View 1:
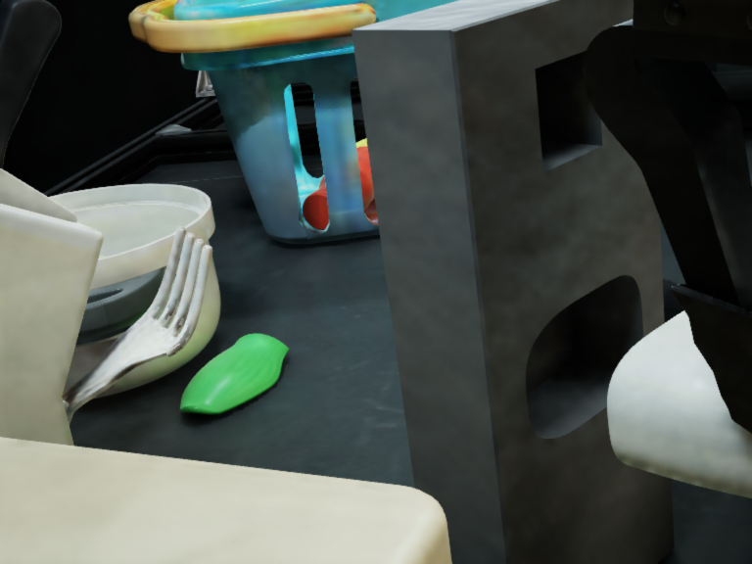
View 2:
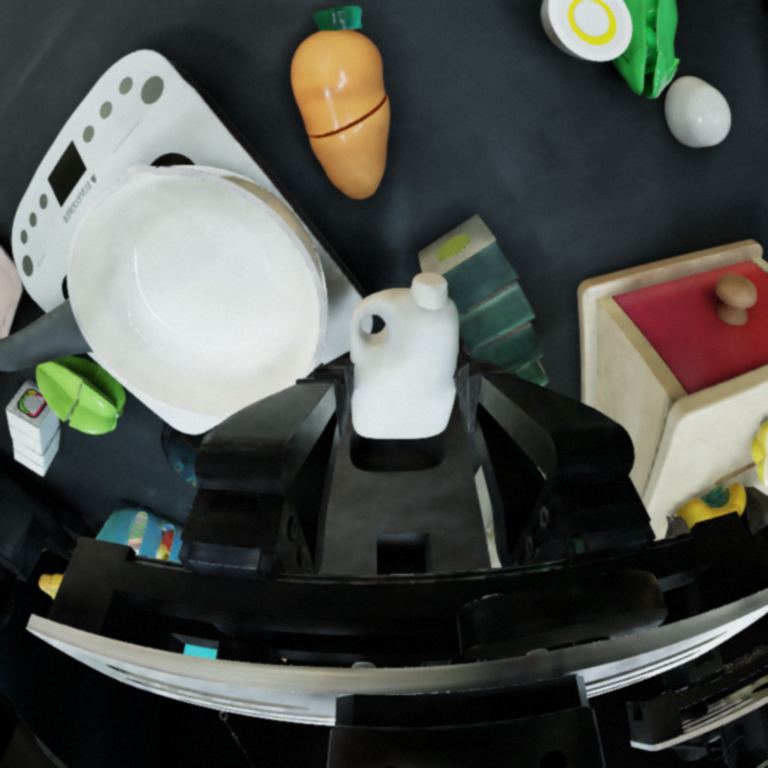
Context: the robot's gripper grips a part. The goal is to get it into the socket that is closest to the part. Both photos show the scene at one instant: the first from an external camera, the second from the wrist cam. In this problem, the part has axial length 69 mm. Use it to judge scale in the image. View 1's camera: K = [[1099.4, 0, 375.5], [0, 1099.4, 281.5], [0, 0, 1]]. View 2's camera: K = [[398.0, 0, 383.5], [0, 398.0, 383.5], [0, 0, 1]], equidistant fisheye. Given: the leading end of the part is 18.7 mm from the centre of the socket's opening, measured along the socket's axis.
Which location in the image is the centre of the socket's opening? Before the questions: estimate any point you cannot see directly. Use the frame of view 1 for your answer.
(588, 358)
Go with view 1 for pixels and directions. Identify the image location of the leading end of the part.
(661, 383)
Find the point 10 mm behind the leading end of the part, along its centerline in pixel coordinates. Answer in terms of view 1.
(703, 393)
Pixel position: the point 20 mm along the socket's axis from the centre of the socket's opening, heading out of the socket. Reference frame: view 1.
(666, 377)
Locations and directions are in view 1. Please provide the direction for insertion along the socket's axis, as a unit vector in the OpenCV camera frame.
[-0.71, -0.16, 0.69]
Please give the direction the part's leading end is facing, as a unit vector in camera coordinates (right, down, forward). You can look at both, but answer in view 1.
[-0.69, -0.13, 0.71]
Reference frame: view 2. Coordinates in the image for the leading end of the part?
(399, 415)
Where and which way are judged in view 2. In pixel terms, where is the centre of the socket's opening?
(397, 445)
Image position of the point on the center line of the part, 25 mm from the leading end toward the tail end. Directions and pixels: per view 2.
(403, 374)
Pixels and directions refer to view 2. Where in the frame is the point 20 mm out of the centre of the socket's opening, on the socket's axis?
(399, 416)
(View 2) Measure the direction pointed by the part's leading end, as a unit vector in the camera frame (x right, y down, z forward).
[-0.03, 0.72, 0.69]
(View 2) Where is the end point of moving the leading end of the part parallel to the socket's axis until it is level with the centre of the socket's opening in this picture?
(398, 443)
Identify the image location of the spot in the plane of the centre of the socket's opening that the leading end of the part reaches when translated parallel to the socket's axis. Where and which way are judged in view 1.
(588, 365)
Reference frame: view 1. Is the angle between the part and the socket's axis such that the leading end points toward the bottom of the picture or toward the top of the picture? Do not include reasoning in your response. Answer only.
Down
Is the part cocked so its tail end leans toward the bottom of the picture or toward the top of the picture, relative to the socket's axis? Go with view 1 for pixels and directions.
Up
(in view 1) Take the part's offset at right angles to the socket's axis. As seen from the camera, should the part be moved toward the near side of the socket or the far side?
near
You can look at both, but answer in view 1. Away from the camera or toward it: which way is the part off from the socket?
away
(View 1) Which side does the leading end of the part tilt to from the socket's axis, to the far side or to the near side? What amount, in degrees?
2.0° to the far side
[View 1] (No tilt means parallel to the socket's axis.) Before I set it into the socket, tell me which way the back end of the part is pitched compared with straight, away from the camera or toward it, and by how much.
Toward the camera by 2.0°
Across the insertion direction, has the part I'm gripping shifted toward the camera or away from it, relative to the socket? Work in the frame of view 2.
It has shifted away from the camera.
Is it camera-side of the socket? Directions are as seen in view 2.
No.
